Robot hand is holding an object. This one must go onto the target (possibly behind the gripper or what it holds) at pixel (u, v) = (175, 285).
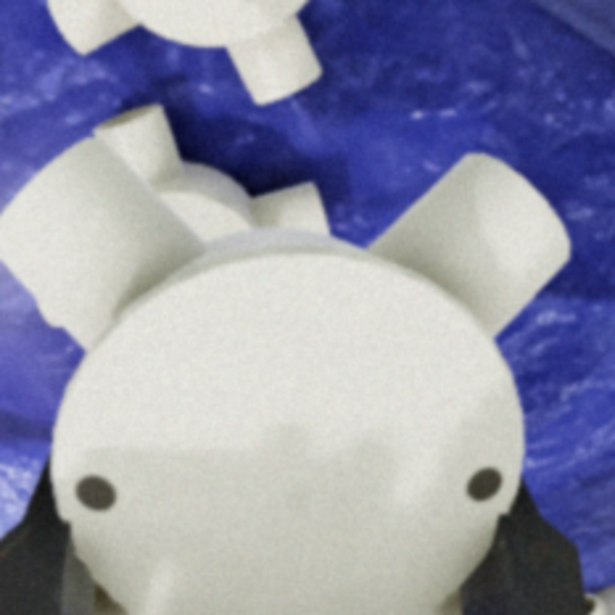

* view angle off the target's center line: 28°
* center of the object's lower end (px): (275, 398)
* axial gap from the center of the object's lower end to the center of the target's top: 85.2 mm
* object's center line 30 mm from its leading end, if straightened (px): (295, 522)
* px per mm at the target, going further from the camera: 2.7
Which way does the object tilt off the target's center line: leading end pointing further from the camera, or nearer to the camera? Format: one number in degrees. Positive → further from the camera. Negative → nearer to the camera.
18
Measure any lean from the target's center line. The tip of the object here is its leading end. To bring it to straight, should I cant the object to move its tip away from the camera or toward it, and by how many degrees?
Tip toward the camera, 18°
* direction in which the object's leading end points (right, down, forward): [-0.10, -0.16, 0.98]
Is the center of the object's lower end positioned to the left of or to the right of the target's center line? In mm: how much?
right, 24.1 mm
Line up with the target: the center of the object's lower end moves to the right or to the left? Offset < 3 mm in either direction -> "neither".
left
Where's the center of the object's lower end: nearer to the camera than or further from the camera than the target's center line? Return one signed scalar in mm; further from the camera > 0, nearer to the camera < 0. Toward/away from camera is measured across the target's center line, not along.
-21.5
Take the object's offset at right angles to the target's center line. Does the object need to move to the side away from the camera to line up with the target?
Yes
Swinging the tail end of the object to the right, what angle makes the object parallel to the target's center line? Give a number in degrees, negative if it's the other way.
2
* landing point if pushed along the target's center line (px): (249, 225)
